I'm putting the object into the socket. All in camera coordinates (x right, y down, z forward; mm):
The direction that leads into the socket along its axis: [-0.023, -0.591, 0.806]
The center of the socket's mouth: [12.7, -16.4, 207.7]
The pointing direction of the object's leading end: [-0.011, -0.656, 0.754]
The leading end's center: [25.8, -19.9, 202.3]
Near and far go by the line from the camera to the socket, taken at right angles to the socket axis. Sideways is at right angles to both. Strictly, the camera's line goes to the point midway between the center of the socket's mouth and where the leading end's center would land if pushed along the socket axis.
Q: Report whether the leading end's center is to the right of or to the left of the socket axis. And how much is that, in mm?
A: 14 mm right
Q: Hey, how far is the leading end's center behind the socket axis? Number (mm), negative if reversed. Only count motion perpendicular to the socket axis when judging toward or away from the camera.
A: -3
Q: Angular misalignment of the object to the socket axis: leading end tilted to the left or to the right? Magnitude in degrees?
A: 2° right
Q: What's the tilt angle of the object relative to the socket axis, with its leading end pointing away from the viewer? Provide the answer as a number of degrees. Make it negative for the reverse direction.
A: -5
